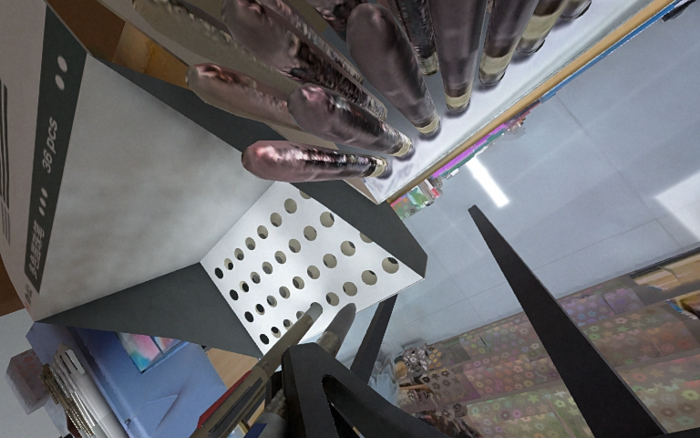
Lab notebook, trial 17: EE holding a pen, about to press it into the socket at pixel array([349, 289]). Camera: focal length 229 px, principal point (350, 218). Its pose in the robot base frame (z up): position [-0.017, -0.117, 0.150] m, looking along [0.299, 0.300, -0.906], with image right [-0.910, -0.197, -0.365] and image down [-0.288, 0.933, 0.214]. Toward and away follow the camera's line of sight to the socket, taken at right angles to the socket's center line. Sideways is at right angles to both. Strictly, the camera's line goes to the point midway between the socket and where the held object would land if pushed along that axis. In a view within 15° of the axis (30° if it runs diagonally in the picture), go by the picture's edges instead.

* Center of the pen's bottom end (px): (353, 304)
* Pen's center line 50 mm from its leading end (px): (329, 342)
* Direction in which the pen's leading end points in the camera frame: [0.24, 0.00, 0.97]
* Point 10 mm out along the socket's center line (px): (344, 296)
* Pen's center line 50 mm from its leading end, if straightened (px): (317, 360)
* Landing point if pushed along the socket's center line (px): (359, 295)
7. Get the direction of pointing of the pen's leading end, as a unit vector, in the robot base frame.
[0.07, 0.24, -0.97]
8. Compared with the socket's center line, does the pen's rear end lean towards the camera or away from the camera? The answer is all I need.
Towards
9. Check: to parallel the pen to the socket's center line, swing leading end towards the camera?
Yes
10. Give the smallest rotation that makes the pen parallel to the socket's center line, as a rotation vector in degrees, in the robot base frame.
[-14, 4, 0]
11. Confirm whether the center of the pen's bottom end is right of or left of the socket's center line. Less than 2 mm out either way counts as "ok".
Right
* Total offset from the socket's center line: 8.2 mm
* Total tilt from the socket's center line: 15°
